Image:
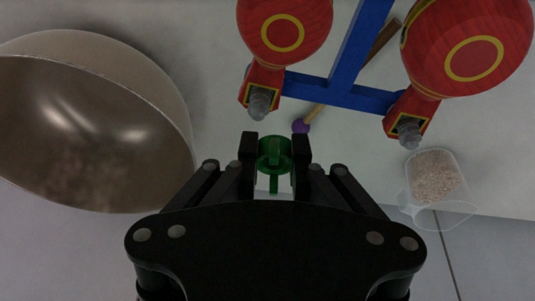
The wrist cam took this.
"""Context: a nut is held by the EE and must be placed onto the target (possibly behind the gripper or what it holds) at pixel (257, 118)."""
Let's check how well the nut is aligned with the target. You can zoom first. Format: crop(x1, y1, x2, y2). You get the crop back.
crop(230, 80, 330, 180)
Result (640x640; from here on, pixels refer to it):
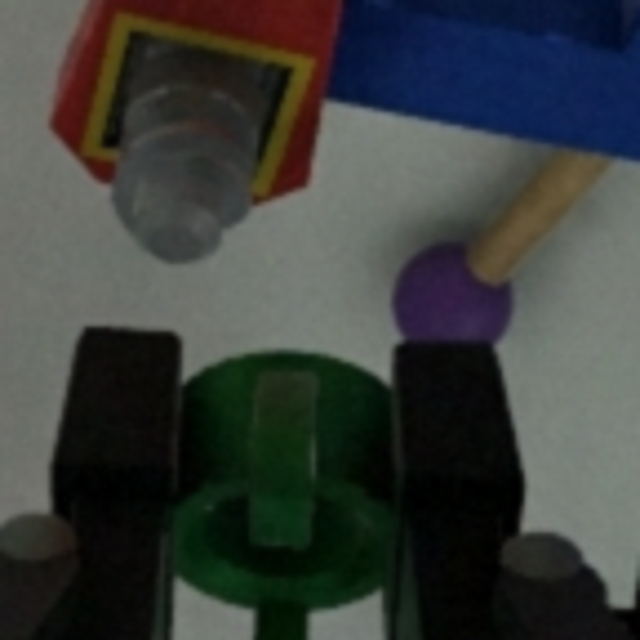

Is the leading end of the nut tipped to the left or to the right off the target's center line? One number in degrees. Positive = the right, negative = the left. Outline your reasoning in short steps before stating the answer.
Leading end at [288, 422]
10 mm back along its center line: [283, 535]
If it were straight, that would be at [283, 530]
The difference has a component of 0.6 px to the right
At about 14.07 px/mm, that's 0.6 / 14.07 = 0.0 mm
Its rear end leans asin(0.0 / 10) = 0° that way
Final answer: 0

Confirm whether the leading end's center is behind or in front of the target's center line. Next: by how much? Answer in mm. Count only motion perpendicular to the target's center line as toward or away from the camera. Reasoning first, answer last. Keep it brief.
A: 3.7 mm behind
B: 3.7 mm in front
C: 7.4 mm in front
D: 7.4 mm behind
Leading end at [288, 422], target at [176, 244]
Gap along the axis ≈ 13.7 mm
Pushed straight on, it lands at [295, 286]
Its miss has a component of 34.0 px away from the viewer
Scale that way ≈ 9.17 px/mm
Offset = 34.0 / 9.17 = 3.7 mm
Final answer: A

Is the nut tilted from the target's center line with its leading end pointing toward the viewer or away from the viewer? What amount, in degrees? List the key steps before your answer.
Leading end at [288, 422]
10 mm back along its center line: [283, 535]
If it were straight, that would be at [283, 530]
The difference has a component of 5.8 px away from the viewer
At about 8.68 px/mm, that's 5.8 / 8.68 = 0.7 mm
Its rear end leans asin(0.7 / 10) = 4° that way, so its leading end points toward the viewer
Final answer: Toward, 4 degrees

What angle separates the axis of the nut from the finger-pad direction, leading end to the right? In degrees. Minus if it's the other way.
1

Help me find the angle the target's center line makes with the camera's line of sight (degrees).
45 degrees

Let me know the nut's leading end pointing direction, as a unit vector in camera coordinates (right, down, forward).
[0.05, -0.81, 0.59]

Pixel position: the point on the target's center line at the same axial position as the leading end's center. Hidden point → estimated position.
[164, 379]

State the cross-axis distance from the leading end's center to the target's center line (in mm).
10.0 mm
